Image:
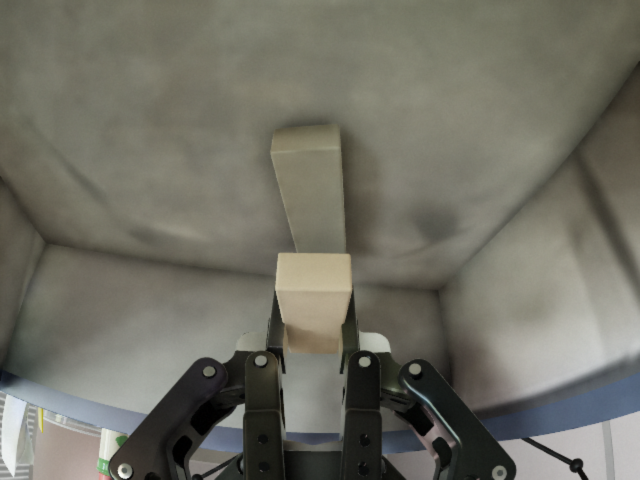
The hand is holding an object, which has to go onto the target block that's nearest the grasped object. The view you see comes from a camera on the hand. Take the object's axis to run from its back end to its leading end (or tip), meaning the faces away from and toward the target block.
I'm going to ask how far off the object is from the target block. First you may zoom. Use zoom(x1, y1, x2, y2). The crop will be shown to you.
zoom(170, 80, 520, 430)
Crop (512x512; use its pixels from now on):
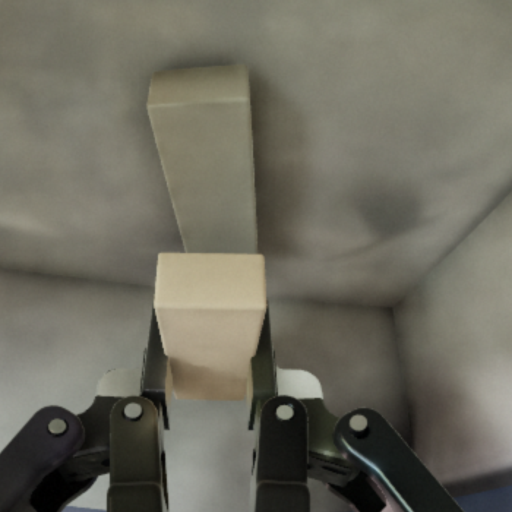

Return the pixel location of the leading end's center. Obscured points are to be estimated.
x=210, y=320

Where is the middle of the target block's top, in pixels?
x=212, y=199

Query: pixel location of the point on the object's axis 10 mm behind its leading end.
x=210, y=351

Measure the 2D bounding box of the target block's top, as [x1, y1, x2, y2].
[144, 97, 258, 267]

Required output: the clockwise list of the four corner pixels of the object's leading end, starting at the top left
x=158, y=250, x=264, y=252, x=243, y=363, x=176, y=362

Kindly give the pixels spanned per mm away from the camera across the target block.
2.1

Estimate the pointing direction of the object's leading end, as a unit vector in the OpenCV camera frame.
[0.01, -0.81, 0.58]

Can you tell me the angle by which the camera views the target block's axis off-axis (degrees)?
51°

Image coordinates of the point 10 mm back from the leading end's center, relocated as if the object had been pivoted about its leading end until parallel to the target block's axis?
x=210, y=351

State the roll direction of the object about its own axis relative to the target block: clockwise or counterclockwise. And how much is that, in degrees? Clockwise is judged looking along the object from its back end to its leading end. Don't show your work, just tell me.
clockwise, 6°

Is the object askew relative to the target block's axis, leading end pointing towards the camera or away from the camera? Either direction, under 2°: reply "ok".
ok

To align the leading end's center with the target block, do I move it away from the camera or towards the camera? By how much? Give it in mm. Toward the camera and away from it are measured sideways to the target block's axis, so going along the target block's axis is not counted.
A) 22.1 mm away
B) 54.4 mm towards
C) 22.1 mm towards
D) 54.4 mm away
C

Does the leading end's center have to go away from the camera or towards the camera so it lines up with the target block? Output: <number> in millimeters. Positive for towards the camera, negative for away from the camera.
22.1
